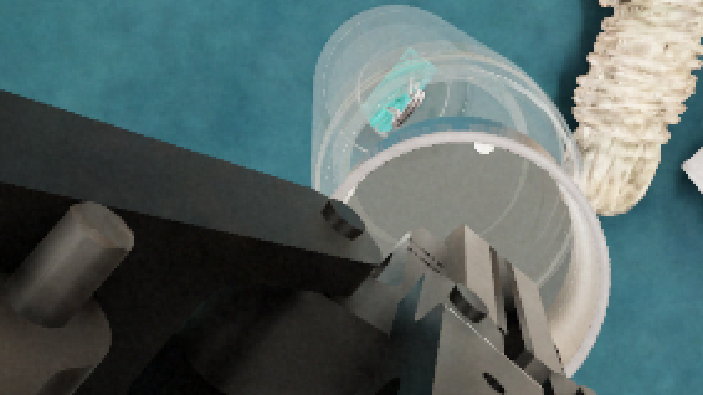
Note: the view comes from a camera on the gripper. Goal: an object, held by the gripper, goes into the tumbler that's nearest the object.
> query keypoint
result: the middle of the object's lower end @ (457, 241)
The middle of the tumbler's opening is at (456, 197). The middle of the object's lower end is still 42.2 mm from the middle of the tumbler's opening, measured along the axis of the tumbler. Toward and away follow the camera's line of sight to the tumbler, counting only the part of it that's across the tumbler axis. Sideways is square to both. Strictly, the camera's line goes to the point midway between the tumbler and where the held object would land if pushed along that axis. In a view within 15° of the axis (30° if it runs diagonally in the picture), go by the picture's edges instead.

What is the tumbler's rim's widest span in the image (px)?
238 px
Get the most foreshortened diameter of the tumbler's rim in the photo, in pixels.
226 px
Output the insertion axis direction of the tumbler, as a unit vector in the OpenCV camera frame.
[-0.19, -0.08, 0.98]
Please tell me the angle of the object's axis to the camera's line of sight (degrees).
17.7°
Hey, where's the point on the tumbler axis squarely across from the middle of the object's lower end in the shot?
(487, 254)
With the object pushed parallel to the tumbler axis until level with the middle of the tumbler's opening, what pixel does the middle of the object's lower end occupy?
(431, 186)
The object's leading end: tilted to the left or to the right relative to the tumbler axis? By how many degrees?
right, 6.9°
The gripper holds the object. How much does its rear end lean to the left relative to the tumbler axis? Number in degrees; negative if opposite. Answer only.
+6.9
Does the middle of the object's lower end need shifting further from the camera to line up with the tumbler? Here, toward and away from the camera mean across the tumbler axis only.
yes
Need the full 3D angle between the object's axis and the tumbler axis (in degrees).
7.4°
